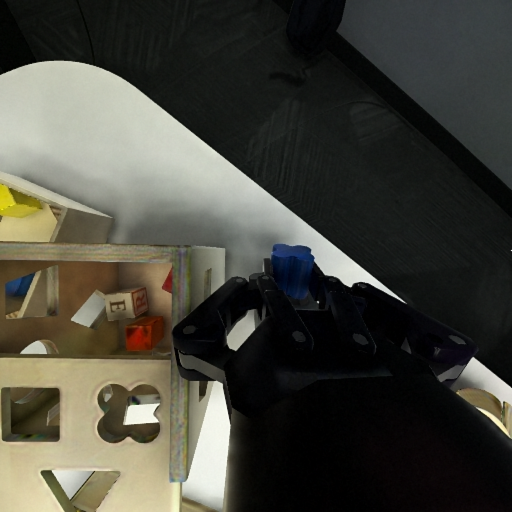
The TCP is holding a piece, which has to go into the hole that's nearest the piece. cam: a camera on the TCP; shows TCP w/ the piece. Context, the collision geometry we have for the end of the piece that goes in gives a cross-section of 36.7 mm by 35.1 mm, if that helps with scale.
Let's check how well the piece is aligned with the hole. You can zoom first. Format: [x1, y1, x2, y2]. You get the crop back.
[240, 220, 340, 320]
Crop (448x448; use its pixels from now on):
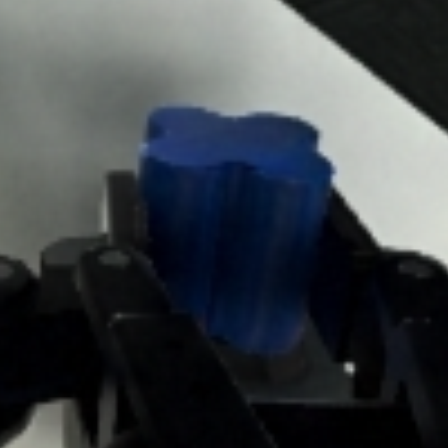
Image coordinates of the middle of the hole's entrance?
(208, 326)
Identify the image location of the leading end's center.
(211, 303)
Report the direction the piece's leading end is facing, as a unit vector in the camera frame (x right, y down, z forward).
[-0.04, 0.91, 0.40]
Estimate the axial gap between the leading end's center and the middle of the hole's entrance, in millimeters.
7
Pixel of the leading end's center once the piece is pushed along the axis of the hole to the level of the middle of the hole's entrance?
(208, 327)
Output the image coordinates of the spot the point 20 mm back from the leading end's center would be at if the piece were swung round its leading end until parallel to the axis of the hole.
(222, 227)
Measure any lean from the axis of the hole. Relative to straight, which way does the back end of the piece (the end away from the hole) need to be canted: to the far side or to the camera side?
Camera side
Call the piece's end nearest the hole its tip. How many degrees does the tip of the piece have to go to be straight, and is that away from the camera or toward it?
4°, away from the camera
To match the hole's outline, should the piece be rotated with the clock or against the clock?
against
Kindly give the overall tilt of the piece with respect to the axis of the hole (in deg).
4
